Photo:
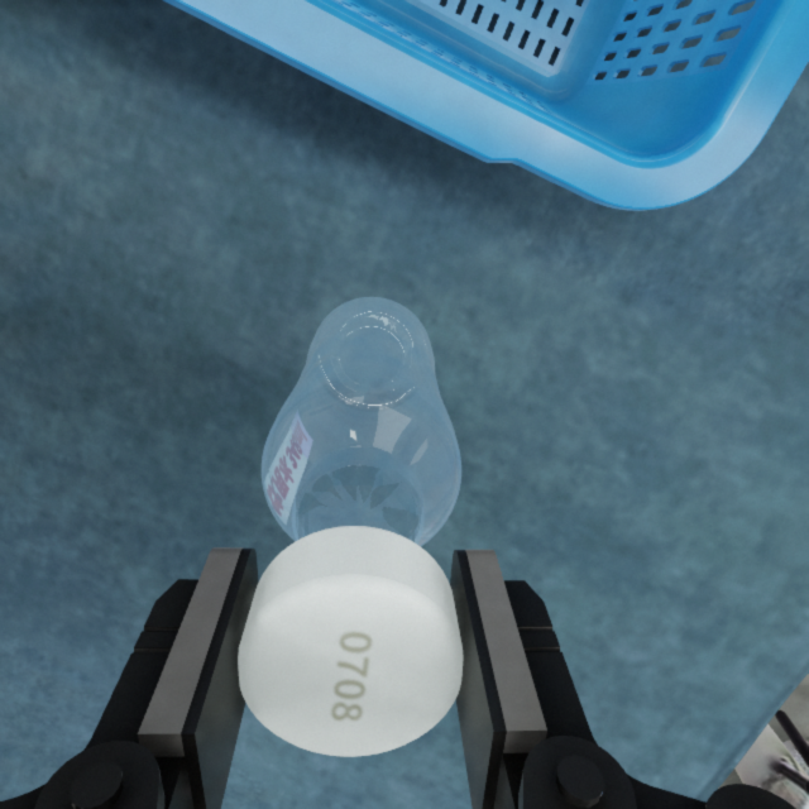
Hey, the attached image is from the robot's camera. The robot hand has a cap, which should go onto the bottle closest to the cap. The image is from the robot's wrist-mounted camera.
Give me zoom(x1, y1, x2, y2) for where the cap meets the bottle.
zoom(90, 330, 470, 710)
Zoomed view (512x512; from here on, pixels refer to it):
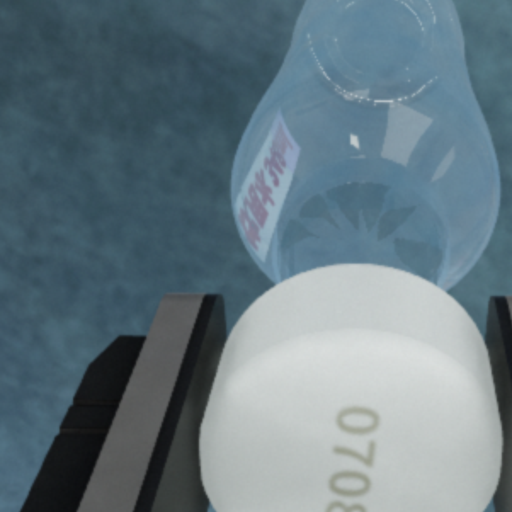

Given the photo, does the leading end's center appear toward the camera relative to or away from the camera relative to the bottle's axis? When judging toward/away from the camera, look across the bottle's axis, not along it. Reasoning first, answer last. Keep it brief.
Leading end at (356, 373), bottle at (359, 279)
Gap along the axis ≈ 37.2 mm
Pushed straight on, it lands at (366, 236)
Its miss has a component of 43.1 px toward the camera
Scale that way ≈ 4.87 px/mm
Offset = 43.1 / 4.87 = 8.9 mm
=> toward

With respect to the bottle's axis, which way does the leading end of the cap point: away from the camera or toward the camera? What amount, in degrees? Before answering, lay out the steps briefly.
If it were straight, the cap would be seen about 39° from end-on
It's seen about 39° from end-on
Its tail end leans 39 - 39 = 0°
=> 0 deg

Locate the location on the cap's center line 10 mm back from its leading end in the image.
(353, 427)

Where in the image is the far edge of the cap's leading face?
(348, 476)

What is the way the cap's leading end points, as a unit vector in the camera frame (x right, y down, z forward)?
[-0.04, -0.35, 0.94]

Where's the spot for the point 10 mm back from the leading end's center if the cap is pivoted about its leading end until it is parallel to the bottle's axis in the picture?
(352, 427)

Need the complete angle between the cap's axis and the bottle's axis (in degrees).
1 deg

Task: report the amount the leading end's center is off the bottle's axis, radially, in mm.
8.9 mm
